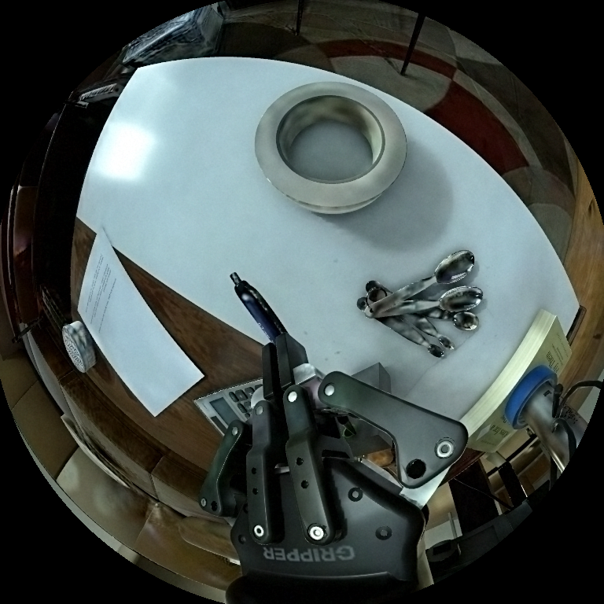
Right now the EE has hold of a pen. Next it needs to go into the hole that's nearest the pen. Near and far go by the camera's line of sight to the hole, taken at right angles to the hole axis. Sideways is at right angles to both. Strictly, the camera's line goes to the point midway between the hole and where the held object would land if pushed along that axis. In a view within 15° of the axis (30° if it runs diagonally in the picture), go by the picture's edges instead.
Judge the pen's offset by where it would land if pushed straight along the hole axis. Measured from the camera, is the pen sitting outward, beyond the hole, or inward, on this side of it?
Inward

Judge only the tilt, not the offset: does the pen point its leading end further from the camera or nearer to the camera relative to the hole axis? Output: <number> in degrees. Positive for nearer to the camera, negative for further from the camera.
3

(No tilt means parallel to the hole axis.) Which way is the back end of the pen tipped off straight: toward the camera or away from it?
The back end is tipped away from the camera.

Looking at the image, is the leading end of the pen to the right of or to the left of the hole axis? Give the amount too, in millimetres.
right, 1.2 mm

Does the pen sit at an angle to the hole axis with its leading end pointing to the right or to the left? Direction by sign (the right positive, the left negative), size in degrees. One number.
-6

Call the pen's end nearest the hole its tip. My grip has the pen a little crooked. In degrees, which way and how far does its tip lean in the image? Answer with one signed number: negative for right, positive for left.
6°
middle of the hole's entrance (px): (349, 431)
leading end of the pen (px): (355, 434)
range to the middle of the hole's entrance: 17.9 cm
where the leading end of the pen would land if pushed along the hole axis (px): (355, 434)
